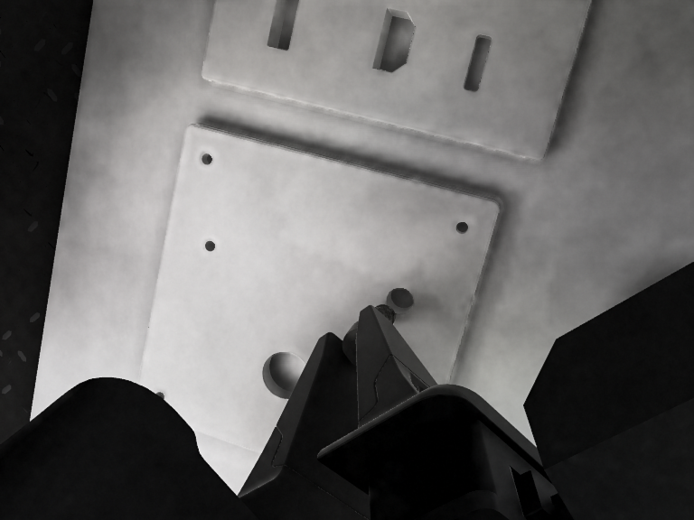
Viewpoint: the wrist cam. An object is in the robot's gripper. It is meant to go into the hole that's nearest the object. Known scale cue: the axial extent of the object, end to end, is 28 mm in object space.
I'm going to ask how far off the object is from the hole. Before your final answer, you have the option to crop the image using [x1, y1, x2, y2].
[350, 270, 450, 370]
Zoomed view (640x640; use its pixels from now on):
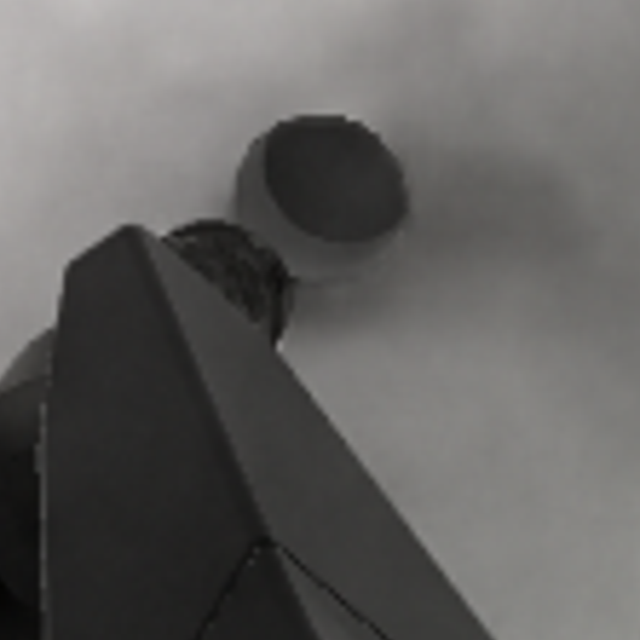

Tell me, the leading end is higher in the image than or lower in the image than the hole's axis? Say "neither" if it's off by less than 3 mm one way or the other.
lower

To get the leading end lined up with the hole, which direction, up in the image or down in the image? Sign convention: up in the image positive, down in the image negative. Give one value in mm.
5

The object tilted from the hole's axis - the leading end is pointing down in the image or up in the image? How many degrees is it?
Hard to tell from this view: probably between 26° up and 8° down. A closer look or another angle would help.

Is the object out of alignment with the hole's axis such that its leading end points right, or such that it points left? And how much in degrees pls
Hard to tell from this view: somewhere between 7° left and 28° right. A closer look or another angle would help.

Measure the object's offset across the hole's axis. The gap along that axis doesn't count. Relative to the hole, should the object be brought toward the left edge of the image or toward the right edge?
It should be brought toward the right edge.
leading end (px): [217, 290]
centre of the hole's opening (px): [320, 198]
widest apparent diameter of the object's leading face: 158 px
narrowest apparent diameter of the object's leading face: 143 px
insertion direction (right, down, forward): [0.22, -0.15, 0.96]
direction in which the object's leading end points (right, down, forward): [0.27, -0.26, 0.93]
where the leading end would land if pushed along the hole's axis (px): [224, 281]
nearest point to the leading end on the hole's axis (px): [314, 207]
